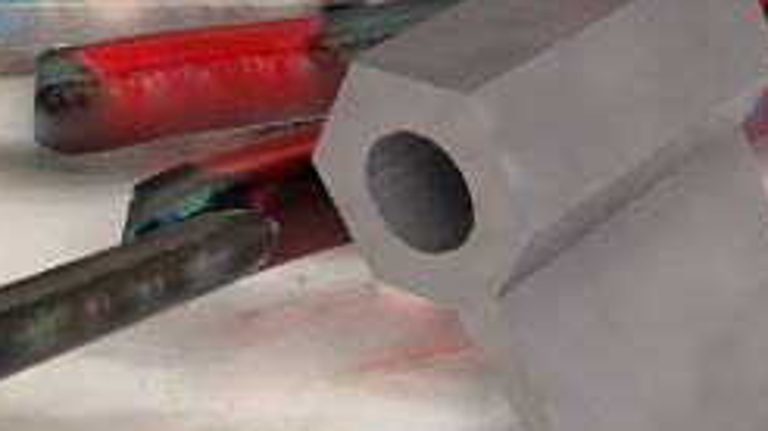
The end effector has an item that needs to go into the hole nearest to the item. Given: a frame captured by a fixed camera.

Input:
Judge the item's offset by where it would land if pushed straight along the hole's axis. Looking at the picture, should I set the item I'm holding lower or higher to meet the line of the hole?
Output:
lower
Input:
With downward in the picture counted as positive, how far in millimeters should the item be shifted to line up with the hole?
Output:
+4 mm
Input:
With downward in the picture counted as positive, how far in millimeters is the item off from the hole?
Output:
-4 mm
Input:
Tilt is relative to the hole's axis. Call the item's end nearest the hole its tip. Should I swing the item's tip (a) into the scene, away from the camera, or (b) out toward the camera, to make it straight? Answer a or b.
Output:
b
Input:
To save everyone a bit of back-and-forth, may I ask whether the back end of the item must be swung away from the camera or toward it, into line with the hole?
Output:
Away
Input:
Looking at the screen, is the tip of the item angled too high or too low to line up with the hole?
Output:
Too low
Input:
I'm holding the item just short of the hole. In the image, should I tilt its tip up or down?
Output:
Up
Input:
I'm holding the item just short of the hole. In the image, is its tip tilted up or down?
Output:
Down
